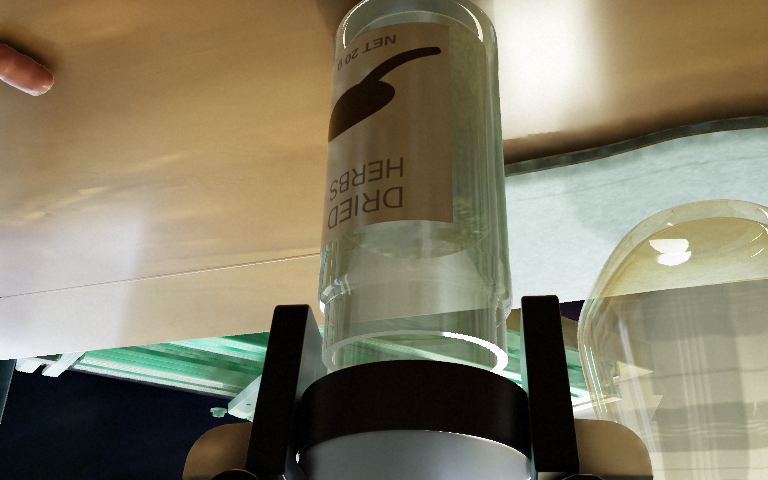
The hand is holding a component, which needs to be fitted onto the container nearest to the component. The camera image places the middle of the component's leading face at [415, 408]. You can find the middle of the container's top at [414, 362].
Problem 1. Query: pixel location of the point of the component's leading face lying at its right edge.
[531, 410]
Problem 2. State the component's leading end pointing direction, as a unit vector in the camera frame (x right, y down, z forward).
[0.03, -0.82, 0.57]
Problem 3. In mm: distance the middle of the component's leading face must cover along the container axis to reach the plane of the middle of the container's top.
11.6 mm
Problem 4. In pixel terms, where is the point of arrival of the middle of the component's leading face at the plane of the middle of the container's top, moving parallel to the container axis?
[416, 350]
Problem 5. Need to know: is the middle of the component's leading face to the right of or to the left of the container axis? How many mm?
0.3 mm right
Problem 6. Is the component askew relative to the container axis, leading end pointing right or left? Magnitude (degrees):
0°
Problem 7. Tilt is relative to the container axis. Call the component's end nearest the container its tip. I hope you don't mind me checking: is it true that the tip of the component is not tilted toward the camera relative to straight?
Yes
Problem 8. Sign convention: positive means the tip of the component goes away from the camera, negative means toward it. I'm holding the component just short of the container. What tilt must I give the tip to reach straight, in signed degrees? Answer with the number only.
-8
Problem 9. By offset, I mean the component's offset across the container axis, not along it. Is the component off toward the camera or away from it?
toward
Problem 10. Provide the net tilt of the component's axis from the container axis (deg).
8
